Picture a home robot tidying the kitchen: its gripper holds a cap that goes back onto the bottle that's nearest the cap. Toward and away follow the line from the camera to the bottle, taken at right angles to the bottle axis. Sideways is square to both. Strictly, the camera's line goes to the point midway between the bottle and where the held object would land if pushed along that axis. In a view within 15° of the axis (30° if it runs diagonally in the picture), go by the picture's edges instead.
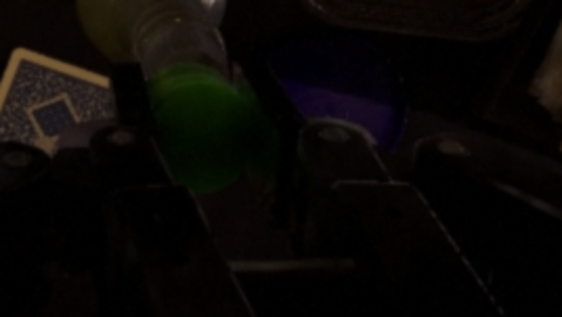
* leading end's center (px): (185, 113)
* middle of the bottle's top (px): (191, 83)
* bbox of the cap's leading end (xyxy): [133, 62, 237, 163]
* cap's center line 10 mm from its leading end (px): (193, 127)
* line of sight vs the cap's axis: 21°
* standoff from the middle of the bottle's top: 4.7 mm
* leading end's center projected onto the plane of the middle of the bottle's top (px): (181, 104)
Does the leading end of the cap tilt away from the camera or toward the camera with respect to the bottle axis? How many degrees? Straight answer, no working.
8° away
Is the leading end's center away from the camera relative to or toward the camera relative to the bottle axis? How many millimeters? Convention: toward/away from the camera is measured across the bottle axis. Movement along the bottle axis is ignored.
4.2 mm away
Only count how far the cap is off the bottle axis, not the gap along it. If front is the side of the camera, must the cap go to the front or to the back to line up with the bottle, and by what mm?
To the front, 4.2 mm.
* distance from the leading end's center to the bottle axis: 6.0 mm
